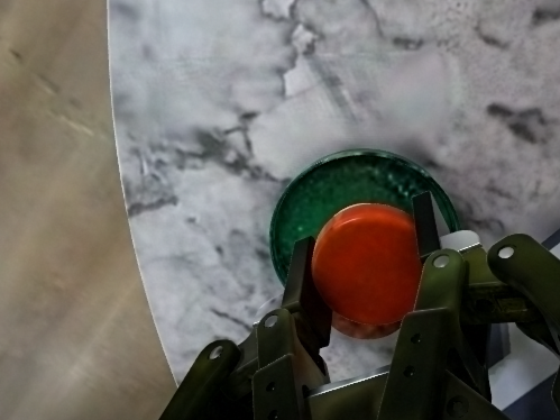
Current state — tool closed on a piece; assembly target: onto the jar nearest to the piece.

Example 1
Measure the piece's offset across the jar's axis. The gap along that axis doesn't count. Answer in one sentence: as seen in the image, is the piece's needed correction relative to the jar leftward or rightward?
Its needed correction is leftward.
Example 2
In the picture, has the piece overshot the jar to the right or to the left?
It has overshot to the right.
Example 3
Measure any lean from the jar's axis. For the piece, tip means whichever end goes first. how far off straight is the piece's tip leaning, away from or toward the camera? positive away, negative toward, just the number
-7°
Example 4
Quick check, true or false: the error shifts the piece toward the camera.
True
